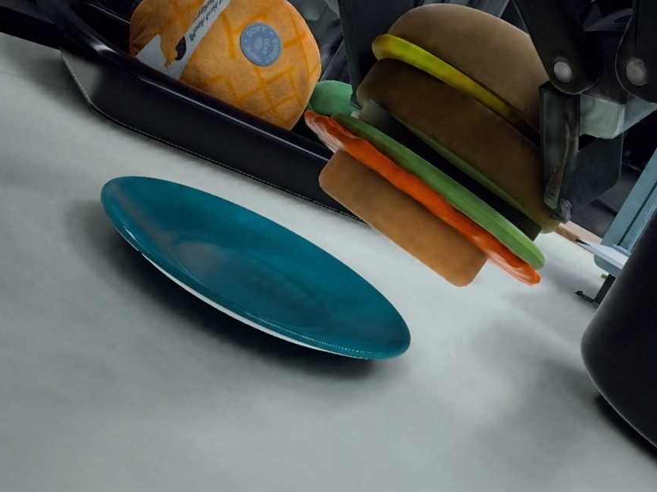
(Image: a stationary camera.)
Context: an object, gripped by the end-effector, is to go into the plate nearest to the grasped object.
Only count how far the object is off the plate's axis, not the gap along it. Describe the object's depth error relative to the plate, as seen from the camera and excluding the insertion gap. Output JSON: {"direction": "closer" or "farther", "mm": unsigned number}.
{"direction": "closer", "mm": 8.9}

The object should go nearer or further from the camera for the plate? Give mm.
Further, 8.9 mm.

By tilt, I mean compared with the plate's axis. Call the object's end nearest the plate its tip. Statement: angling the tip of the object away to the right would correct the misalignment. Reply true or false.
true

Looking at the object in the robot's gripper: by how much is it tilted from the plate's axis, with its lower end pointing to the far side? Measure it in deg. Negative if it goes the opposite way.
-9

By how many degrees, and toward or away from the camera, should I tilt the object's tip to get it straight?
9 degrees, away from the camera.

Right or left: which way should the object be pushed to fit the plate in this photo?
It should be pushed to the left.
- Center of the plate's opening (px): [264, 258]
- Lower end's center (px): [387, 238]
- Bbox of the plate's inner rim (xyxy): [112, 180, 403, 348]
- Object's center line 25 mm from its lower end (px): [439, 166]
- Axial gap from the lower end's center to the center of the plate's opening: 24.5 mm
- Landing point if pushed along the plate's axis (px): [346, 312]
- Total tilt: 12 degrees
